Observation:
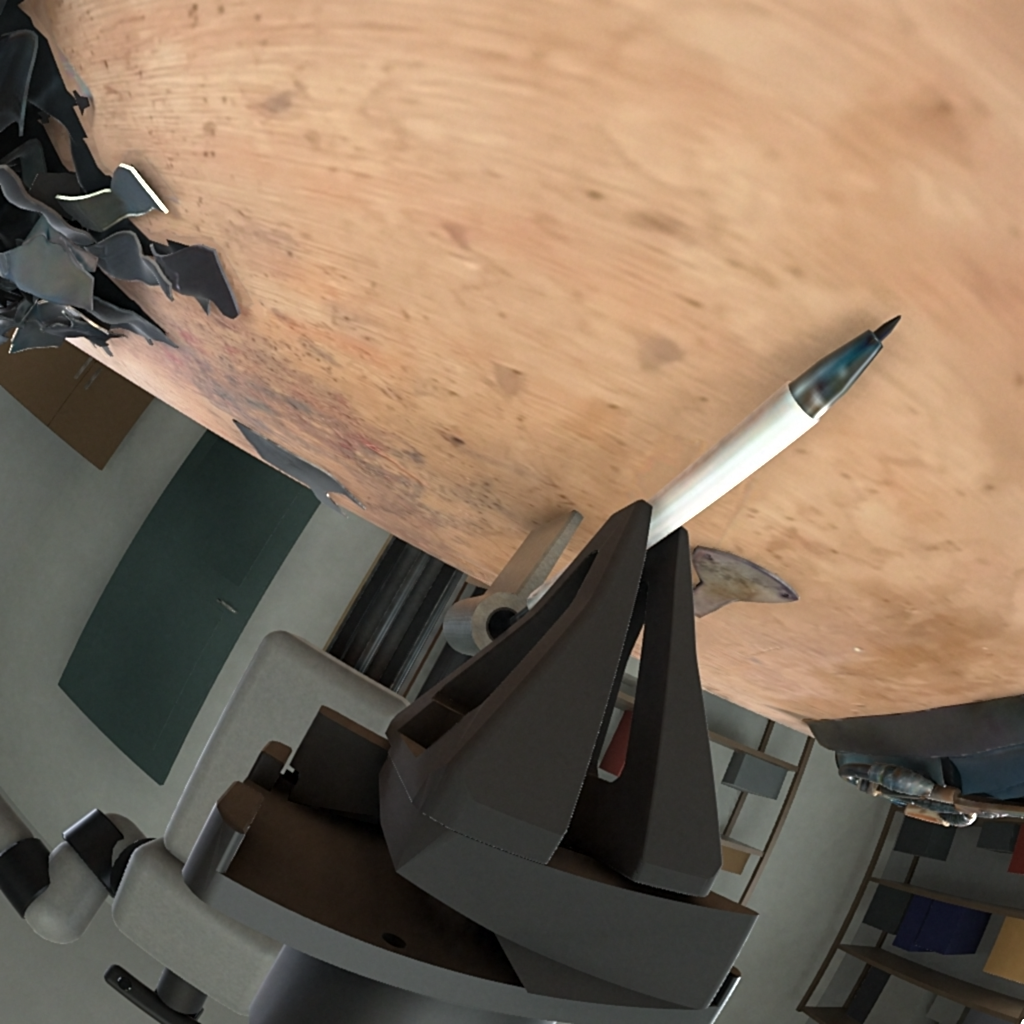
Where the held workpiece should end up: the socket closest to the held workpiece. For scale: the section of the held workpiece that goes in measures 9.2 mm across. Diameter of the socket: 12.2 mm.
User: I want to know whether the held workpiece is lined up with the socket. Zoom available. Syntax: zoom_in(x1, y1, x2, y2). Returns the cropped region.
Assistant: zoom_in(460, 570, 560, 670)
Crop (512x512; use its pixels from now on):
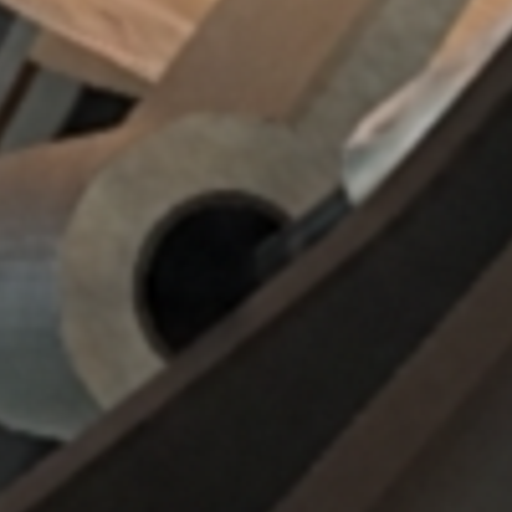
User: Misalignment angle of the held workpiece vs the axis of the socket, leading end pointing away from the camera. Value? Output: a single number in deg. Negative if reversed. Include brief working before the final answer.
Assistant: Leading end at (275,270)
10 mm back along its center line: (339,225)
If it were straight, that would be at (327,268)
The difference has a component of 16.3 px away from the camera
At about 14.12 px/mm, that's 16.3 / 14.12 = 1.2 mm
Its rear end leans asin(1.2 / 10) = 7° that way, so its leading end points towards the camera
Answer: -7
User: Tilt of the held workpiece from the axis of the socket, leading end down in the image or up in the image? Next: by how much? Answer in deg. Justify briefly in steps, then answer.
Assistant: Leading end at (275,270)
10 mm back along its center line: (339,225)
If it were straight, that would be at (327,268)
The difference has a component of 43.0 px up in the image
At about 15.04 px/mm, that's 43.0 / 15.04 = 2.9 mm
Its rear end leans asin(2.9 / 10) = 17° that way, so its leading end points down in the image
Answer: Down, 17°
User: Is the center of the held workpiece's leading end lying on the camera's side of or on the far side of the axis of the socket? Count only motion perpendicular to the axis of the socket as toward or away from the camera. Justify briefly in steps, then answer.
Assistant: Leading end at (275,270), socket at (227,288)
Gap along the axis ≈ 2.3 mm
Pushed straight in, it lands at (264,271)
Its miss has a component of 37.1 px away from the camera
Scale that way ≈ 13.48 px/mm
Offset = 37.1 / 13.48 = 2.8 mm
Answer: Far side
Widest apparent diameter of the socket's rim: 174 px
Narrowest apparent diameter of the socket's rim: 165 px
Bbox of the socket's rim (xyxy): [144, 201, 309, 375]
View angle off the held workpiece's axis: 31°
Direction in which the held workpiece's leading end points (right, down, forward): [-0.42, 0.48, 0.77]
